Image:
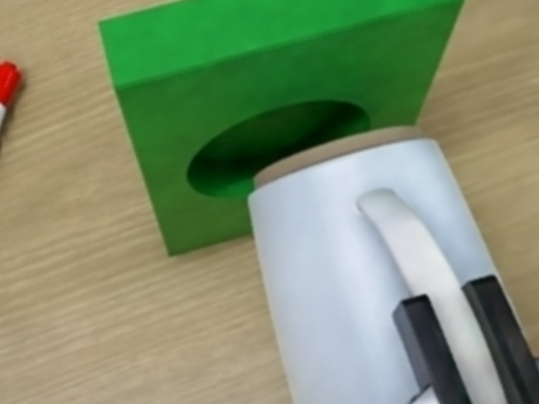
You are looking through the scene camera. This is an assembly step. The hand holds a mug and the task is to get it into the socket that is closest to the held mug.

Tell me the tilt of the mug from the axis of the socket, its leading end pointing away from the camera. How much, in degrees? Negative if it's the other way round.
-14
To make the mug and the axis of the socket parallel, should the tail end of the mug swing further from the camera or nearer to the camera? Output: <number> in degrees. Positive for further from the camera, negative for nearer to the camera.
-14
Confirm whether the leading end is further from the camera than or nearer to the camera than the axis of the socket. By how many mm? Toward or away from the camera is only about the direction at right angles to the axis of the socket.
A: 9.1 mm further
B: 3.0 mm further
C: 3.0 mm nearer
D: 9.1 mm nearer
D
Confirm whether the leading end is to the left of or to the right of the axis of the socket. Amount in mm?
Right, 21.8 mm
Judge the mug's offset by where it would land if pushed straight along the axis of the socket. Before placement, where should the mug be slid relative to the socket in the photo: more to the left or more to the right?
It should be slid more to the left.
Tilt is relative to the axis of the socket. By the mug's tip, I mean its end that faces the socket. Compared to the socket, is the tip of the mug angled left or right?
Right.
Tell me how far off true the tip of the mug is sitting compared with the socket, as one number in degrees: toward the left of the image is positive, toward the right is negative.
-3°
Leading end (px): (334, 155)
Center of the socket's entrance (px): (278, 153)
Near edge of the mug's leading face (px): (331, 141)
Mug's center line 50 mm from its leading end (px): (374, 274)
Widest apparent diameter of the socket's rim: 192 px
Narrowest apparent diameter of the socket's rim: 79 px
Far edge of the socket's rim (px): (293, 186)
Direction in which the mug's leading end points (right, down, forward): [-0.26, -0.93, 0.26]
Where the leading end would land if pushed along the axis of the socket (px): (323, 128)
